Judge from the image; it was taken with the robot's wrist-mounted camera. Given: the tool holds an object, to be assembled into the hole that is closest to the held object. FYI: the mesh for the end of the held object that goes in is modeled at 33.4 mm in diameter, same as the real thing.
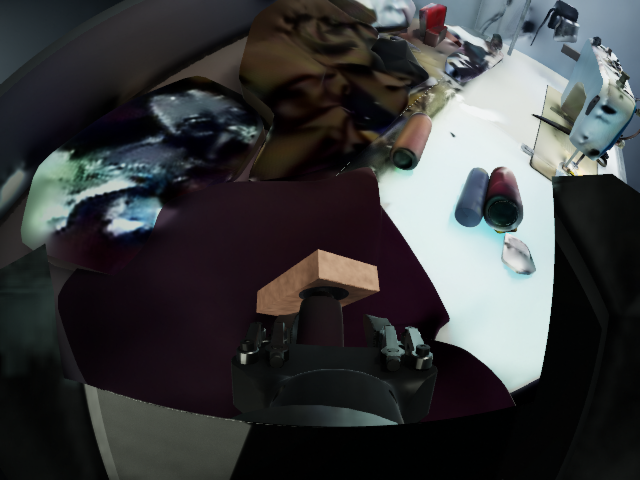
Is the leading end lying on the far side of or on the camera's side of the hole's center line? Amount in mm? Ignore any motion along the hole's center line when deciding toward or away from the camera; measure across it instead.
Can't tell exactly from this view: probably between 11.0 mm to the camera's side and 0.0 mm. I'd look again from closer, or from another side.

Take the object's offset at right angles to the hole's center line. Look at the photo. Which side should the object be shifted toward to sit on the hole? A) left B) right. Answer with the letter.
B

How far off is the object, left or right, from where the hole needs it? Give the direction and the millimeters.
1.8 mm left

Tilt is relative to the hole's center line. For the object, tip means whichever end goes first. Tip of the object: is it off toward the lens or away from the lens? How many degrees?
Away from the lens, 12°

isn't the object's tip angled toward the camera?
no

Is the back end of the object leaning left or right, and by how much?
Left, 4°

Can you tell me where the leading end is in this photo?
(321, 296)

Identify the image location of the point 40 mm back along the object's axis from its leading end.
(319, 342)

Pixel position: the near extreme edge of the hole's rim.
(323, 287)

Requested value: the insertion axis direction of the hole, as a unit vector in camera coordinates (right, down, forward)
[-0.03, -0.87, 0.49]

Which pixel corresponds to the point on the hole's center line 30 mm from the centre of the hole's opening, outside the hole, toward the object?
(325, 330)

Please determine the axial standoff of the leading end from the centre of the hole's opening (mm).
3.0 mm

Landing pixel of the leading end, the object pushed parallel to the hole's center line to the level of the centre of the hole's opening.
(321, 292)

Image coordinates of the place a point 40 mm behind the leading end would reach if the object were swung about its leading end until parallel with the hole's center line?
(323, 345)

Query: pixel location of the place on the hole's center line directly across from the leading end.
(323, 298)
